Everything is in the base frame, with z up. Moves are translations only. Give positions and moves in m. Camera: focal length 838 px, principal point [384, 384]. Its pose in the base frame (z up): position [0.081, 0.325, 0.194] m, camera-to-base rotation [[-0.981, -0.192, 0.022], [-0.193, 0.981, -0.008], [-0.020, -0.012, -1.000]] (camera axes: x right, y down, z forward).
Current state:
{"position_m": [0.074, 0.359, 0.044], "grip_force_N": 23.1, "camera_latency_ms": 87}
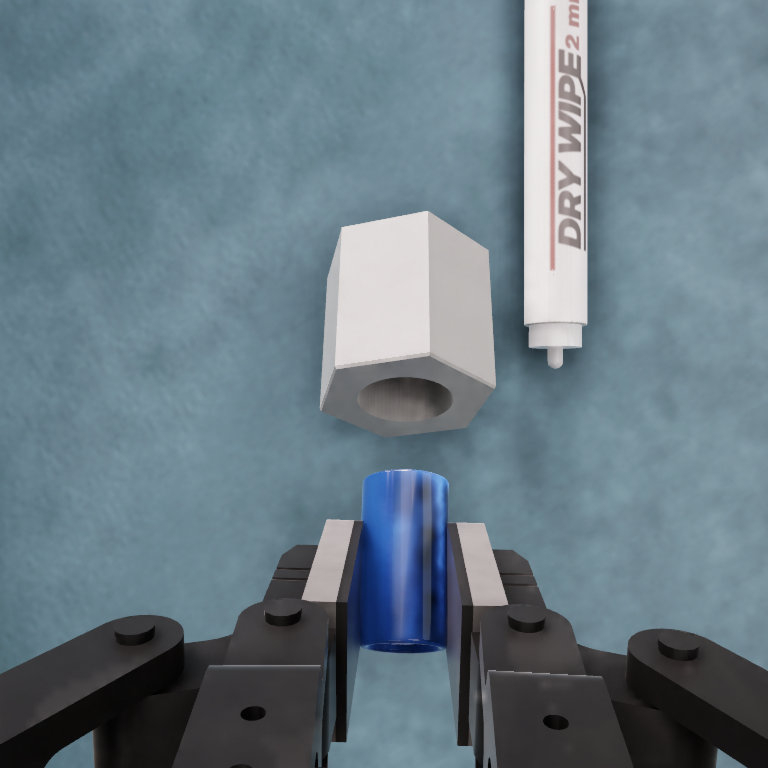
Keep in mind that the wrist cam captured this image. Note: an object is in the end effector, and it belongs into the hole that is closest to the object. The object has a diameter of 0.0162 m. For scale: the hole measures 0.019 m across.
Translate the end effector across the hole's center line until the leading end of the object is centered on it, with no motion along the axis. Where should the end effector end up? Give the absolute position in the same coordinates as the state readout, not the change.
[0.074, 0.359, 0.044]
